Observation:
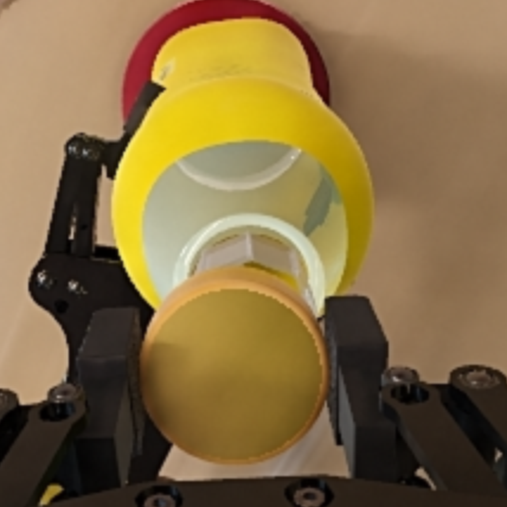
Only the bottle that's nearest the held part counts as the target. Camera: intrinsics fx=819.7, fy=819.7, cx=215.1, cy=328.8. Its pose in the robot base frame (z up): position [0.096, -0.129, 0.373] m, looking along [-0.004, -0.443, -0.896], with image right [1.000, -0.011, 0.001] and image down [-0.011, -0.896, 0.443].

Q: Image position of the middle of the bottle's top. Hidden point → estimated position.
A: (251, 316)
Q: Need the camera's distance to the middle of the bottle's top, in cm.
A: 16.0 cm
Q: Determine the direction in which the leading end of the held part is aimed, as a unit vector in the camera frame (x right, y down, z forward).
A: [0.03, -0.17, 0.98]
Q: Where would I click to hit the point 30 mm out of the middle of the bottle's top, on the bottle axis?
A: (259, 395)
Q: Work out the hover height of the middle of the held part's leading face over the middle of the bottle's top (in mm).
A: 16.8 mm
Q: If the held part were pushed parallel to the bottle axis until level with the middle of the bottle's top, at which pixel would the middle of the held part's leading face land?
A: (232, 314)
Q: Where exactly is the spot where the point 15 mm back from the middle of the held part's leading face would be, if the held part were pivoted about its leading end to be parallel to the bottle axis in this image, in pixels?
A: (236, 398)
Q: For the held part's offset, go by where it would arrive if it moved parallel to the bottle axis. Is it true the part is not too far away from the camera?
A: Yes
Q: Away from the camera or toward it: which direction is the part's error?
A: Toward the camera.
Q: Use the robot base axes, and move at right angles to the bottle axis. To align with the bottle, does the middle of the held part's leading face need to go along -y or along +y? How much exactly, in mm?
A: -y, 0.5 mm
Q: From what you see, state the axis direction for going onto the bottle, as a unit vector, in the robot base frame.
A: [0.00, 0.00, -1.00]
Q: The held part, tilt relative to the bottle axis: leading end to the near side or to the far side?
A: Far side
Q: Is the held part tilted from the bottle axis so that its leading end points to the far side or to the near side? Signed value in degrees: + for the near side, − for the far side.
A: -16.4
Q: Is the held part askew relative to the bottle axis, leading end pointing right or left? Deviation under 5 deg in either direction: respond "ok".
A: ok
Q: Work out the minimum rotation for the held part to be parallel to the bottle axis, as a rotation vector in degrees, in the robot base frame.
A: [16, 1, 0]
